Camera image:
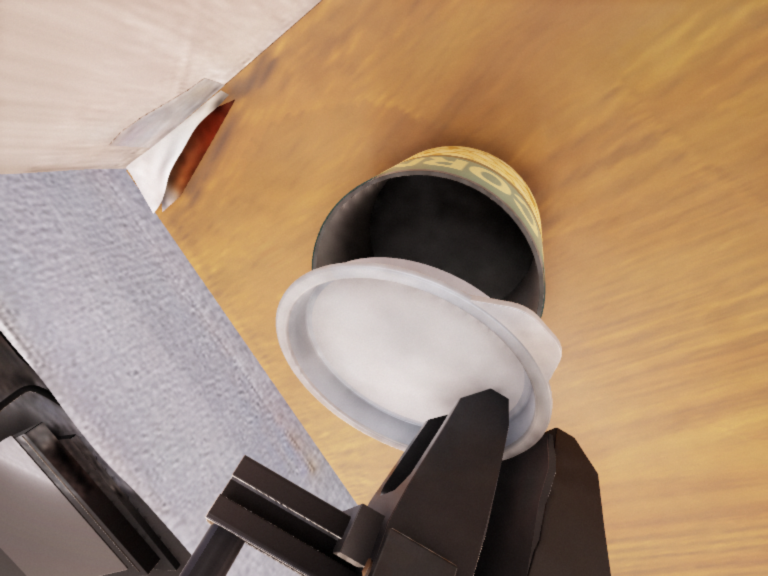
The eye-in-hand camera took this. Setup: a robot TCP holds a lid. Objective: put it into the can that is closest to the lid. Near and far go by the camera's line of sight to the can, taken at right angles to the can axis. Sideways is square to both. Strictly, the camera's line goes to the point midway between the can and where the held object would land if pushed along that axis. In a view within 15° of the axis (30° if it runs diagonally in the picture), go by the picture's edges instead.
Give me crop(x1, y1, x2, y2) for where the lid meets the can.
crop(190, 50, 660, 520)
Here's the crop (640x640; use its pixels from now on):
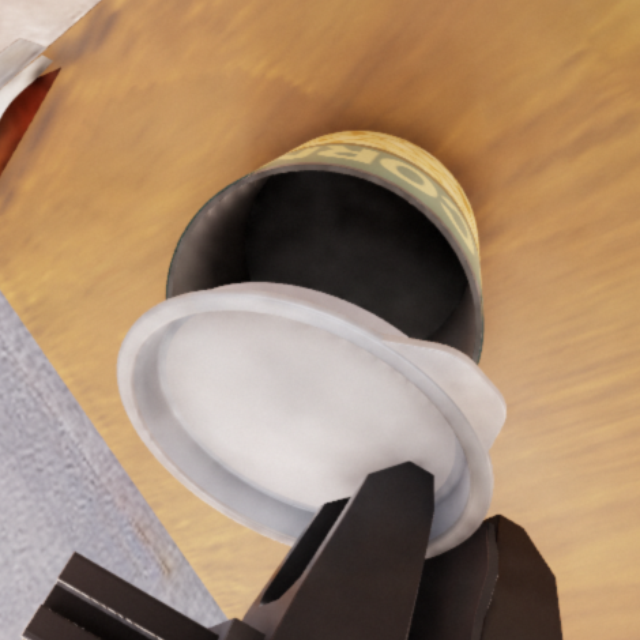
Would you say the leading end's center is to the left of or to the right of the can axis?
right
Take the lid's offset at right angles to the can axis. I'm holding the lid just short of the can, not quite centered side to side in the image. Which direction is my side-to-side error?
Rightward.
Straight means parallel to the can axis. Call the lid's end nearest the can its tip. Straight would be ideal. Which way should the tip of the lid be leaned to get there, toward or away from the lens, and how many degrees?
Away from the lens, 19°
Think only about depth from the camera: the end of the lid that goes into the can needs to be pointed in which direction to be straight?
Away from the camera
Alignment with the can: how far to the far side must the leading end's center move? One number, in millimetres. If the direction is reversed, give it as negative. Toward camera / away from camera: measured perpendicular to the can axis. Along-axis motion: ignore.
-7.9
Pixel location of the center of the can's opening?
(313, 326)
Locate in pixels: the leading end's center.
(302, 413)
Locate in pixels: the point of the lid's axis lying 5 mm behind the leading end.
(293, 434)
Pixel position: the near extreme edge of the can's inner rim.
(382, 185)
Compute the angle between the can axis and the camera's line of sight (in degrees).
26°
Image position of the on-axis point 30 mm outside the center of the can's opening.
(271, 400)
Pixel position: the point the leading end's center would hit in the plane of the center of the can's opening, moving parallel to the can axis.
(322, 369)
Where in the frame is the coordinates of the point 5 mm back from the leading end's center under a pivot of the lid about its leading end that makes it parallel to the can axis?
(296, 428)
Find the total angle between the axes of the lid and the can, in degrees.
19°
